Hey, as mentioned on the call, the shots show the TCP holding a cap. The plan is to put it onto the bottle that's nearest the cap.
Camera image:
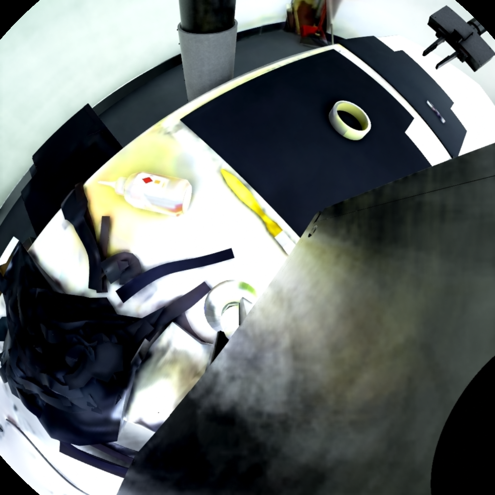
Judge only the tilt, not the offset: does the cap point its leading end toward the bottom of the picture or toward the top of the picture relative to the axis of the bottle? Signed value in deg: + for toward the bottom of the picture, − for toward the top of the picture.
-20
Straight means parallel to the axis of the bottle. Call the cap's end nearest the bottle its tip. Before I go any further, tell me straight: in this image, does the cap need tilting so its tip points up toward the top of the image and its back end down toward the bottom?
No
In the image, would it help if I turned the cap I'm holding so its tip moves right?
Yes
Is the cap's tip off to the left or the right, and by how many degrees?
The left, 11°
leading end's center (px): [236, 318]
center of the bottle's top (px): [235, 316]
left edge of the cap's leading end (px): [220, 320]
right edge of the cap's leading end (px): [251, 316]
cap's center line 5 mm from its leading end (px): [237, 321]
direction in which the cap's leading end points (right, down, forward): [-0.29, -0.22, 0.93]
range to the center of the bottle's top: 20.8 cm
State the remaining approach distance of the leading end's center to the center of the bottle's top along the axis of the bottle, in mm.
Unclear from nearly end-on: about 2 to 24 mm. A look from the side would help.
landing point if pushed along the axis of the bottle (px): [235, 316]
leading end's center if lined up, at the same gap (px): [235, 319]
